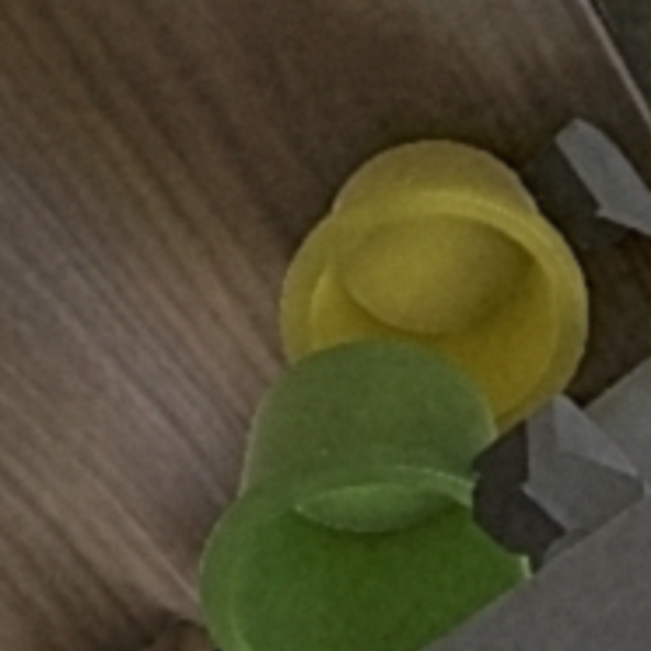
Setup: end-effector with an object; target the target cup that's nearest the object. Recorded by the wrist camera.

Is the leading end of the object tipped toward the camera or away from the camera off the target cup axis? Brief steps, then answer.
If it were straight, the object would be seen about 34° from end-on
It's seen about 37° from end-on
Its tail end leans 37 - 34 = 3° away from the camera, so its leading end points toward the camera
=> toward
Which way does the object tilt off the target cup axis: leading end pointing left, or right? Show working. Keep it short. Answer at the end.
Leading end at [372, 439]
30 mm back along its center line: [377, 565]
If it were straight, that would be at [365, 555]
The difference has a component of 12.6 px right
At about 6.93 px/mm, that's 12.6 / 6.93 = 1.8 mm
Its tail end leans asin(1.8 / 30) = 3° that way, so its leading end points left
=> left
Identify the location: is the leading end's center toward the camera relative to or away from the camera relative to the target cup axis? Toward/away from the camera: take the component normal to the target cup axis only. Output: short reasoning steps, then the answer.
Leading end at [372, 439], target cup at [433, 328]
Gap along the axis ≈ 29.1 mm
Pushed straight in, it lands at [378, 350]
Its miss has a component of 23.6 px away from the camera
Scale that way ≈ 4.86 px/mm
Offset = 23.6 / 4.86 = 4.9 mm
=> away
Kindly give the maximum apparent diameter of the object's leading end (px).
244 px
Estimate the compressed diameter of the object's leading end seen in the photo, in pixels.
193 px
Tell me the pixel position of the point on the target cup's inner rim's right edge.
[559, 332]
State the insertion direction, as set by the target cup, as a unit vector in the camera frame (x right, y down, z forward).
[0.03, -0.53, 0.85]
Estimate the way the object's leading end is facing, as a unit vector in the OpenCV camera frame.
[-0.03, -0.58, 0.81]
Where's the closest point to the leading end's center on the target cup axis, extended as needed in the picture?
[434, 416]
